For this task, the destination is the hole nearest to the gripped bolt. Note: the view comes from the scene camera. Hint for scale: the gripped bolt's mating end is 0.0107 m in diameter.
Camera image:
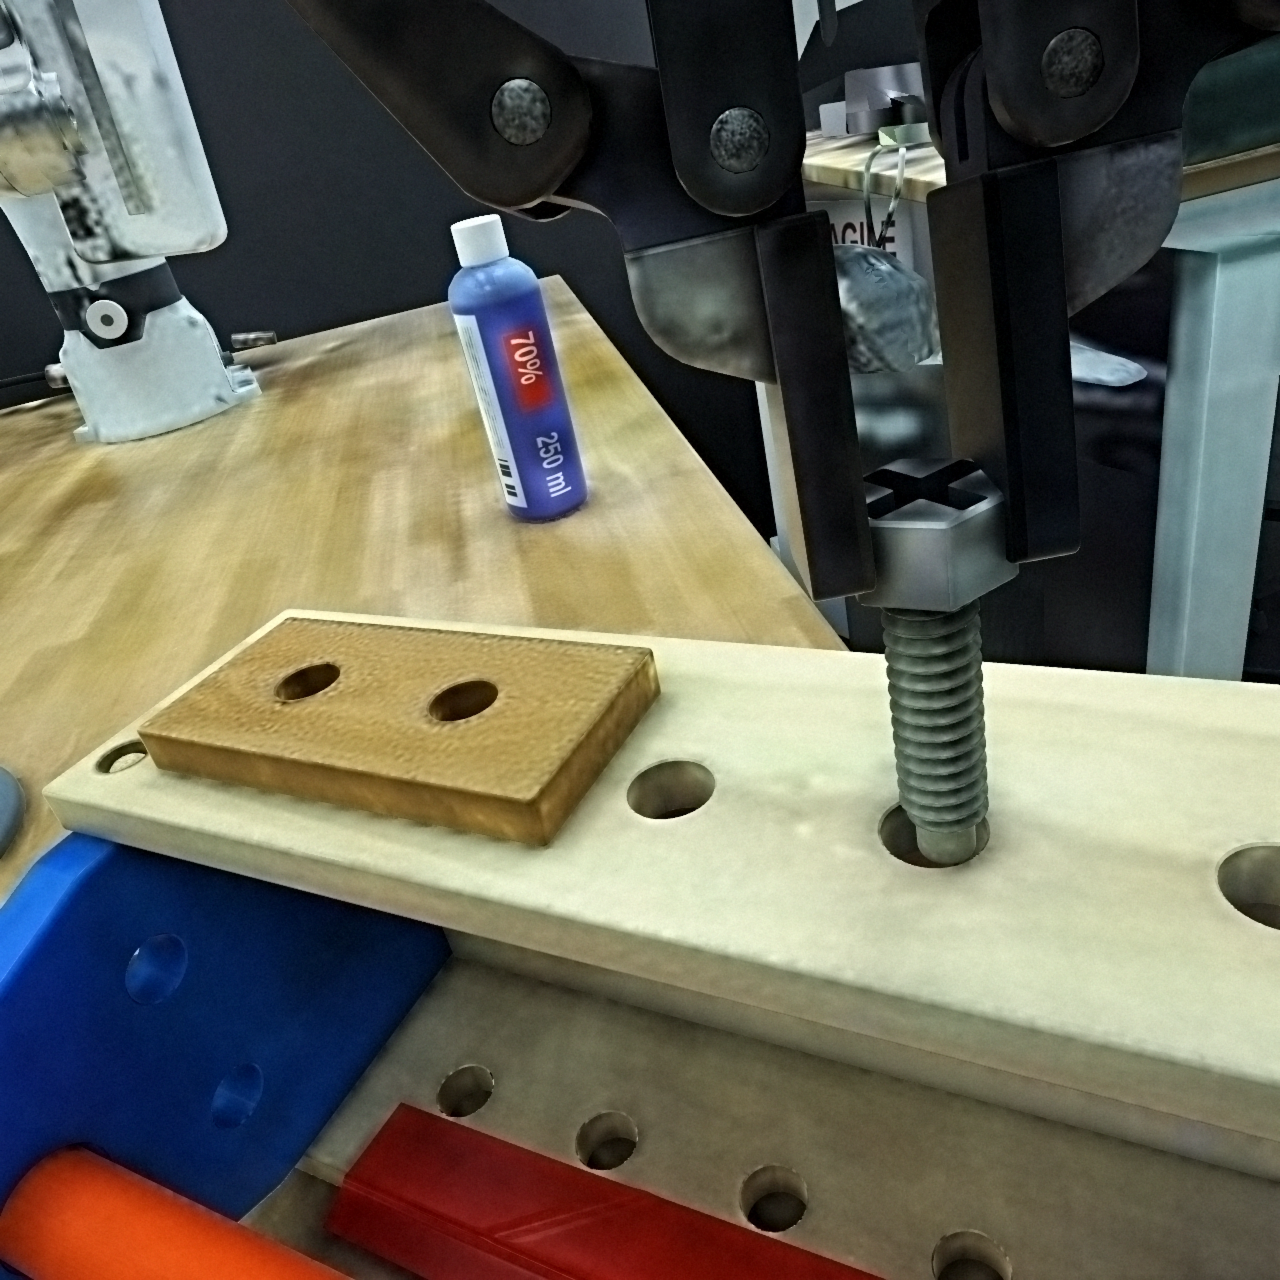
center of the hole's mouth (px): (932, 829)
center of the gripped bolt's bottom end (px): (946, 846)
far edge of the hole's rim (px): (931, 795)
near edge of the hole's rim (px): (935, 866)
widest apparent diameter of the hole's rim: 107 px
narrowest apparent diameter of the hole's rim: 70 px
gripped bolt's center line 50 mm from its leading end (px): (921, 498)
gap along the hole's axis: 0.4 mm
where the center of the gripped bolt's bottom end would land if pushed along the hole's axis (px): (946, 848)
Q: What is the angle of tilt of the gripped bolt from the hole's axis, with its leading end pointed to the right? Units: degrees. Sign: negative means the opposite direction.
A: 1
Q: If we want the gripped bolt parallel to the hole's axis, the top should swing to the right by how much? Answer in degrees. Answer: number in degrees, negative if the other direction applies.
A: 1
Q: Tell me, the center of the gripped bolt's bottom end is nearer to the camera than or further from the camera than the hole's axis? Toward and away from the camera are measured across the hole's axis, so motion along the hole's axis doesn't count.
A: nearer
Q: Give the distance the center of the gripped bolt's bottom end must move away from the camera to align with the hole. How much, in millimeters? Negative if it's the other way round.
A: 3.7
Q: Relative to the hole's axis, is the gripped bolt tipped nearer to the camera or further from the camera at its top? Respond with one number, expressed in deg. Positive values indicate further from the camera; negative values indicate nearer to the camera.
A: 1
